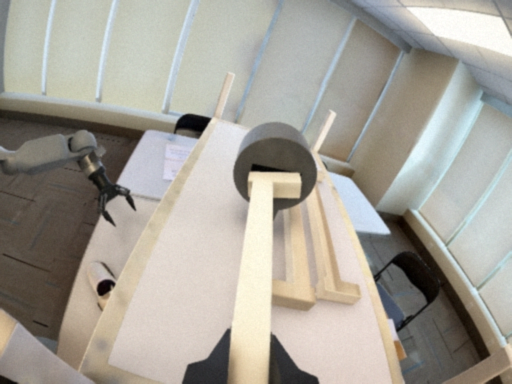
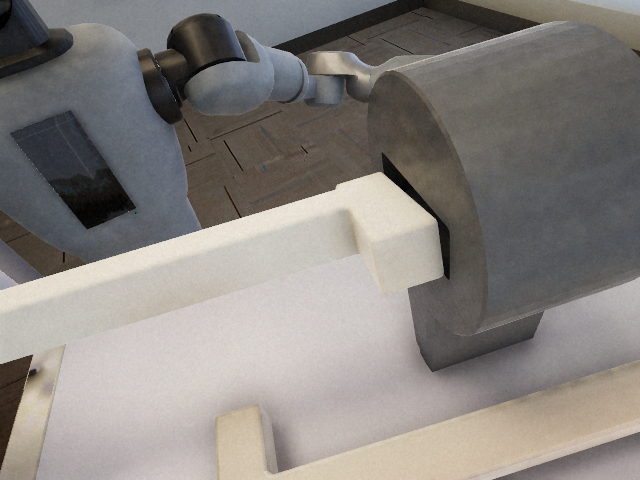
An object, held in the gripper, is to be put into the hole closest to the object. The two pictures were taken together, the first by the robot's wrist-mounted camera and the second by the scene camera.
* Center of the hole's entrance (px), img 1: [275, 177]
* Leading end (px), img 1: [274, 179]
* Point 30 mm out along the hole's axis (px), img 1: [276, 197]
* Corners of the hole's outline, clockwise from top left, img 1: [252, 163], [302, 173], [296, 190], [248, 180]
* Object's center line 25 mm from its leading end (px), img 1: [274, 196]
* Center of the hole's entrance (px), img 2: [411, 208]
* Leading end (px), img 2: [409, 216]
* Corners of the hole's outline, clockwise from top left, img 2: [381, 150], [449, 229], [449, 281], [386, 195]
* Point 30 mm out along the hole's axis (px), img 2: [307, 241]
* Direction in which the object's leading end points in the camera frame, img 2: [0.96, -0.29, 0.03]
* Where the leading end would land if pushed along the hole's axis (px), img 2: [411, 215]
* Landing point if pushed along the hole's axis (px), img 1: [274, 179]
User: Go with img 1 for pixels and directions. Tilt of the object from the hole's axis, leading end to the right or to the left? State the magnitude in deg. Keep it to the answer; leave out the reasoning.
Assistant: Right, 1.0 degrees
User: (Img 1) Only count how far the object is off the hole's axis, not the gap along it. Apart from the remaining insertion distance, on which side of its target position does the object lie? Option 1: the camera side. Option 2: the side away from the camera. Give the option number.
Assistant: 2
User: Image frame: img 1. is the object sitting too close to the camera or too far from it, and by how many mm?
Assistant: too far from the camera, 2.3 mm
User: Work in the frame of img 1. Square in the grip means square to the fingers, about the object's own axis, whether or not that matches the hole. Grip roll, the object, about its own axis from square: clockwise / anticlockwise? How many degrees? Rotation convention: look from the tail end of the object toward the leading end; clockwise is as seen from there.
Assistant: Anticlockwise, 9.6 degrees
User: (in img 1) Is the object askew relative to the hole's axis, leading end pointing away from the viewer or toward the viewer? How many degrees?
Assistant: Away, 0.2 degrees
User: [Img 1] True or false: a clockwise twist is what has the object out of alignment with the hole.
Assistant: False
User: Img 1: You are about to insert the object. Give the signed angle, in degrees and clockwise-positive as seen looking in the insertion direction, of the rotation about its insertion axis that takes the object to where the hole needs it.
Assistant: +12.1°
